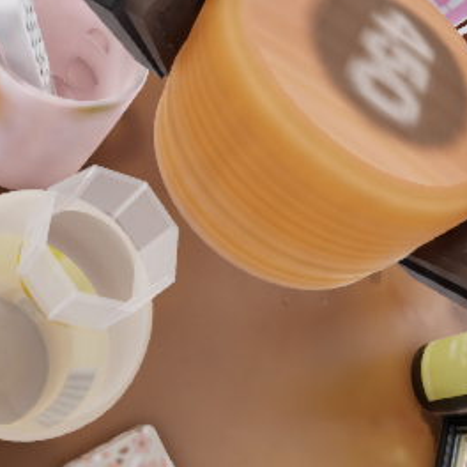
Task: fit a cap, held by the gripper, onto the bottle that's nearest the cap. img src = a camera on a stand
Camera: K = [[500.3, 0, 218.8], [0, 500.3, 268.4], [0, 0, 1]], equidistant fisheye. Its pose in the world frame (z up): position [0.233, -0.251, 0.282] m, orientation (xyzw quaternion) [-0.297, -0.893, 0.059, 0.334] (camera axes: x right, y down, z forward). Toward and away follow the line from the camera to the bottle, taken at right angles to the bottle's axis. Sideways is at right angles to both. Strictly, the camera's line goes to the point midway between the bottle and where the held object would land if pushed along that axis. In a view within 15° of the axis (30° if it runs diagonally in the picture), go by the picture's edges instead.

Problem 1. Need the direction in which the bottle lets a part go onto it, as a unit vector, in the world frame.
[0.00, 0.00, -1.00]

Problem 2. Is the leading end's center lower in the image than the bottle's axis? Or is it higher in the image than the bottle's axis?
lower

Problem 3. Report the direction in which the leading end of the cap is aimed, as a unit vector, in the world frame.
[-0.23, 0.14, -0.96]

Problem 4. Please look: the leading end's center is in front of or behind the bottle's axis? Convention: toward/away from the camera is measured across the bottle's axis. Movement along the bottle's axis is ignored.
behind

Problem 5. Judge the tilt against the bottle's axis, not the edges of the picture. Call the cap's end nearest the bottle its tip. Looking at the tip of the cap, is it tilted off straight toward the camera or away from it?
Away

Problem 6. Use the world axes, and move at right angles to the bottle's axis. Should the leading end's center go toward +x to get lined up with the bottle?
yes

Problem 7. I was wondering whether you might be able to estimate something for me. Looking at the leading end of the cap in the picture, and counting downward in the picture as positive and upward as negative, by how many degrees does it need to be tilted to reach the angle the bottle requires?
-9°

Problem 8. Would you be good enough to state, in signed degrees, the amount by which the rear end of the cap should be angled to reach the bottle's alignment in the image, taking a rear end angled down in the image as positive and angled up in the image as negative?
+9°

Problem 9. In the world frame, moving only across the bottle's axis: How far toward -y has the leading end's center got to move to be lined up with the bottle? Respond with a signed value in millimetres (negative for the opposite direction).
6.3

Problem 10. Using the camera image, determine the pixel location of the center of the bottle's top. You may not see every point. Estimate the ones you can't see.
[112, 235]

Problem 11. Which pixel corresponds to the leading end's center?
[292, 154]

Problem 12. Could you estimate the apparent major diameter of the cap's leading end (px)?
278 px

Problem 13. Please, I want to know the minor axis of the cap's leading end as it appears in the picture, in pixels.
213 px

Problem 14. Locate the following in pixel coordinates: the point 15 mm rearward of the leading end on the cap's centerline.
[364, 76]

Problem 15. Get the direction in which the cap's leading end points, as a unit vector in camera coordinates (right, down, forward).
[-0.32, 0.29, 0.90]

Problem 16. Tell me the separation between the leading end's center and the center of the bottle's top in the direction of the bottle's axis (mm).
37.7 mm

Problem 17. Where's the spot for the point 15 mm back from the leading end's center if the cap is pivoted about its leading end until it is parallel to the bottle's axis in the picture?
[394, 85]

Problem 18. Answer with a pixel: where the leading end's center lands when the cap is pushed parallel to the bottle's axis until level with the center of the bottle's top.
[143, 259]
